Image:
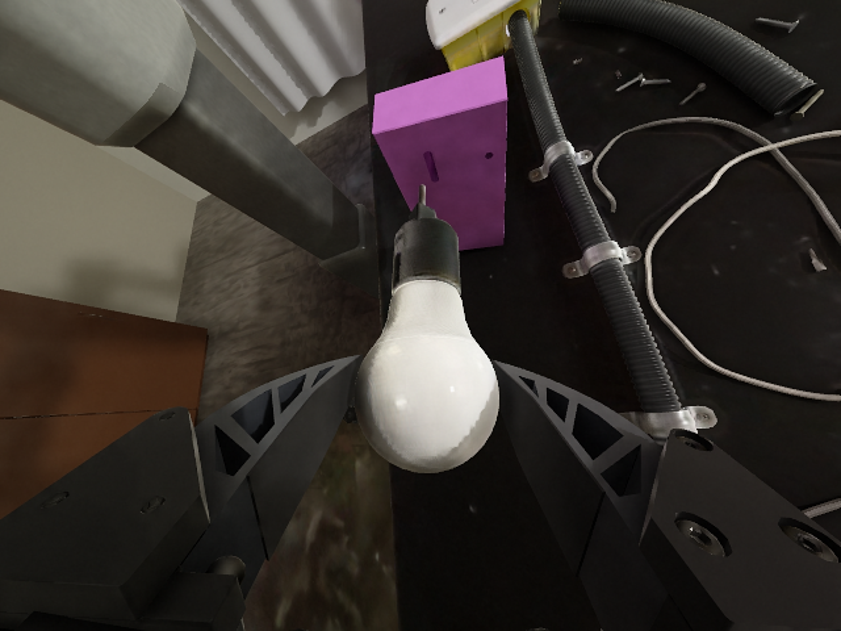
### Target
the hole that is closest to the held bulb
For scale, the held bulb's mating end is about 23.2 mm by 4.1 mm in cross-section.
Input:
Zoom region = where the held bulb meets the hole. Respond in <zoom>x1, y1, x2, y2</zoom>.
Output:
<zoom>280, 110, 540, 370</zoom>
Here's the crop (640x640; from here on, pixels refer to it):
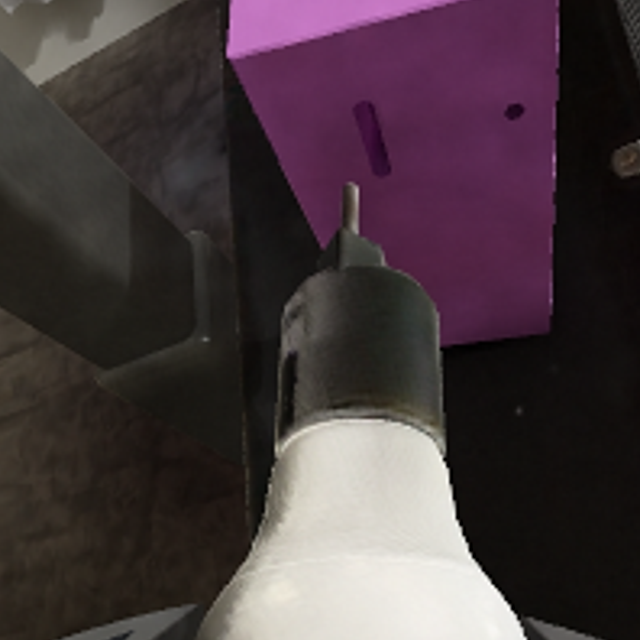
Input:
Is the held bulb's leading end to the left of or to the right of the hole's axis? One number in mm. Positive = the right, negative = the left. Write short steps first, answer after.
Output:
Leading end at (360, 221), hole at (373, 141)
Gap along the axis ≈ 22.4 mm
Pushed straight in, it lands at (361, 143)
Its miss has a component of 12.3 px to the left
Scale that way ≈ 4.08 px/mm
Offset = 12.3 / 4.08 = 3.0 mm
=> -3.0
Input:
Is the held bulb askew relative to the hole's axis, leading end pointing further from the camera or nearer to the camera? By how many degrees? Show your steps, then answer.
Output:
Leading end at (360, 221)
50 mm back along its center line: (361, 402)
If it were straight, that would be at (359, 418)
The difference has a component of 14.1 px nearer to the camera
At about 1.93 px/mm, that's 14.1 / 1.93 = 7.3 mm
Its rear end leans asin(7.3 / 50) = 8° that way, so its leading end points further from the camera
=> 8° further
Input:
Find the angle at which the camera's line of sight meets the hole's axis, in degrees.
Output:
46
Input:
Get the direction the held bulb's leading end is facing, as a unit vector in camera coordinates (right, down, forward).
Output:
[0.01, -0.91, 0.41]
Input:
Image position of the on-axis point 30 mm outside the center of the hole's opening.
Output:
(373, 247)
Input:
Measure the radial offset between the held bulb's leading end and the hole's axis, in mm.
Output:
3.0
